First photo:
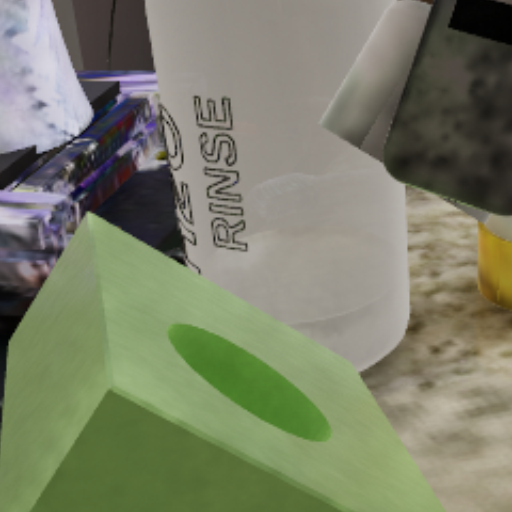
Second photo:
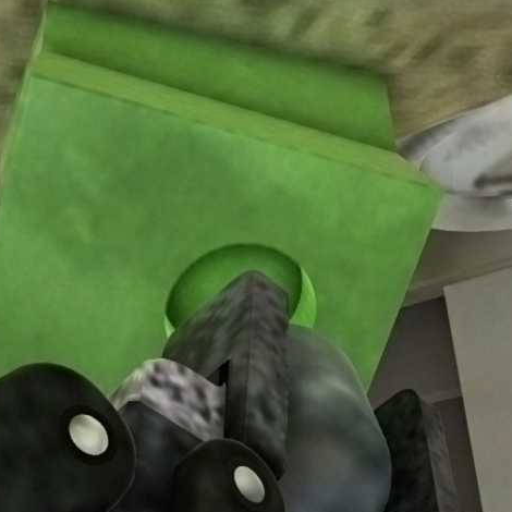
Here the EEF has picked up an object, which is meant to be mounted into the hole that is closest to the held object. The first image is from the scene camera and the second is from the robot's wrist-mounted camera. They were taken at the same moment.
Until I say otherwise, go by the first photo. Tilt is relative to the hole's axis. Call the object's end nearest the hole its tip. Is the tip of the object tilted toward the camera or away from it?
toward

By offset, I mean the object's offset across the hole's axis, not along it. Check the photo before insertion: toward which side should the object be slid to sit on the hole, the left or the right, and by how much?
The left, 1 mm

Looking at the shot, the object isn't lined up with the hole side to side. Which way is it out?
Right

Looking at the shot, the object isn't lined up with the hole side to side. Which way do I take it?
Left

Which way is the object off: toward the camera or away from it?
Away from the camera, 3 mm.

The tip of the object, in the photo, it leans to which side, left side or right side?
right

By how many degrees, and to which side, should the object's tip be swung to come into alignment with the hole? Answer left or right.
3 degrees, left

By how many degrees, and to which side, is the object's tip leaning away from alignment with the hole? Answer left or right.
3 degrees, right
